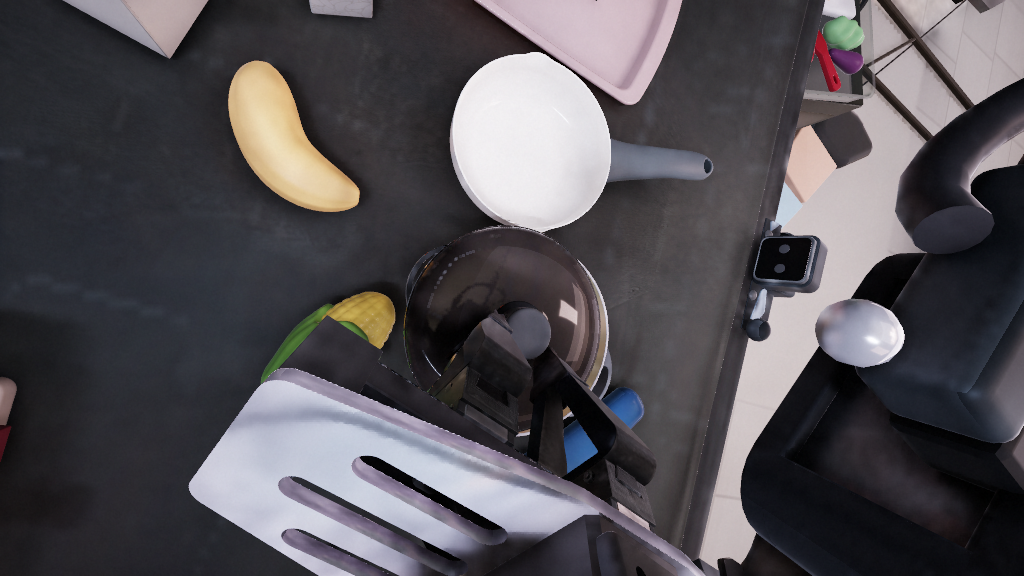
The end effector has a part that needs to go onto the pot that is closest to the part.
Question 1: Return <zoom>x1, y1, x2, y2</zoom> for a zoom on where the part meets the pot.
<zoom>300, 70, 730, 500</zoom>
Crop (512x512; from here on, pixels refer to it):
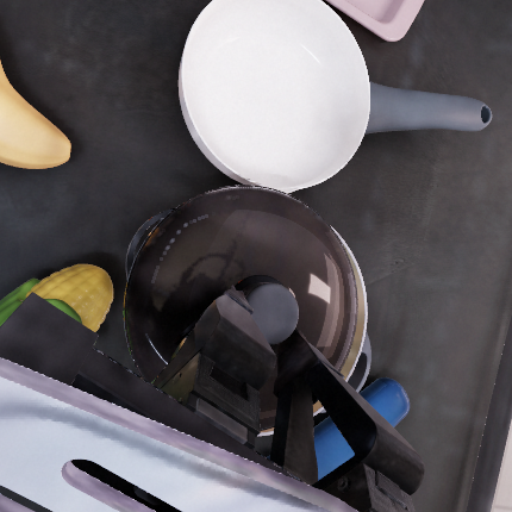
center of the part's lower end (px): (247, 307)
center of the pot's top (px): (266, 317)
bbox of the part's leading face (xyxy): [124, 187, 350, 429]
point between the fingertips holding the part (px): (264, 314)
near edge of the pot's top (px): (153, 279)
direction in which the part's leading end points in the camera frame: [-0.35, 0.02, 0.94]
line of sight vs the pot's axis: 23.3°
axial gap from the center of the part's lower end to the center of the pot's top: 3.6 mm
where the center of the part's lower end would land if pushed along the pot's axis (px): (245, 306)
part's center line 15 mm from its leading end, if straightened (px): (259, 310)
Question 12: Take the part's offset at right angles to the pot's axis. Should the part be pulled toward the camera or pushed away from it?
pushed
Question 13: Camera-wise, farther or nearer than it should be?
Nearer
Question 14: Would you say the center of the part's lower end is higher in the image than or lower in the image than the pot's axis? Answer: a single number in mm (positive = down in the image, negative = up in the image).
-1.9
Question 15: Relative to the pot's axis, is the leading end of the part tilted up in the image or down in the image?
down
